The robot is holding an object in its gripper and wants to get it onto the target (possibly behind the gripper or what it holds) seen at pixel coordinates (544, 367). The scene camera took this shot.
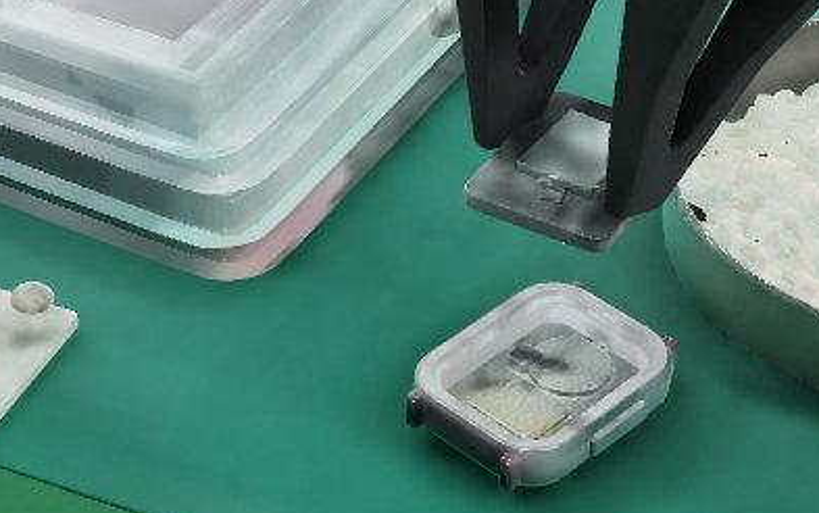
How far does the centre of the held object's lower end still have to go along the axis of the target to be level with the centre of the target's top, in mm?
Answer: 32.5 mm
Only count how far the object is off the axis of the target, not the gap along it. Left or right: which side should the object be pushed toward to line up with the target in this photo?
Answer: left
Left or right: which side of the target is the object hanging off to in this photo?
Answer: right
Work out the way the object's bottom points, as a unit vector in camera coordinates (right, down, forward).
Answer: [0.00, 0.80, 0.60]
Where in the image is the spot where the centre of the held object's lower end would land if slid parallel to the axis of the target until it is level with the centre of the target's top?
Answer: [565, 311]
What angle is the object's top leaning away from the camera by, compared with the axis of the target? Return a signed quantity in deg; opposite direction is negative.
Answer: -1
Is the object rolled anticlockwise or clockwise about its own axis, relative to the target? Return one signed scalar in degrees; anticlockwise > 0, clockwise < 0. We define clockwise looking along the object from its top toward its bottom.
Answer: +14
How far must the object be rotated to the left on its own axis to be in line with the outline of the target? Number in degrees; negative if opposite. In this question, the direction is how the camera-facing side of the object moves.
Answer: +14
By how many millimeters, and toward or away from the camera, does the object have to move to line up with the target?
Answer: 16.9 mm toward the camera.
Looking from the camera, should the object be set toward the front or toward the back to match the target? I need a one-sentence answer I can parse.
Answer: It should be set toward the front.
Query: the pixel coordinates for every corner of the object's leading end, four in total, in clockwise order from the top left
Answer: [552, 100], [691, 147], [602, 257], [457, 205]
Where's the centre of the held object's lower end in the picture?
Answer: [576, 175]
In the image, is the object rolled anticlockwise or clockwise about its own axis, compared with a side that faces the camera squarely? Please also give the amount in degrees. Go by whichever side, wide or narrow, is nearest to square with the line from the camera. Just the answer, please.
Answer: 24° clockwise
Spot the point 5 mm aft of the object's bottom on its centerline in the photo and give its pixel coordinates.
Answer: [578, 154]
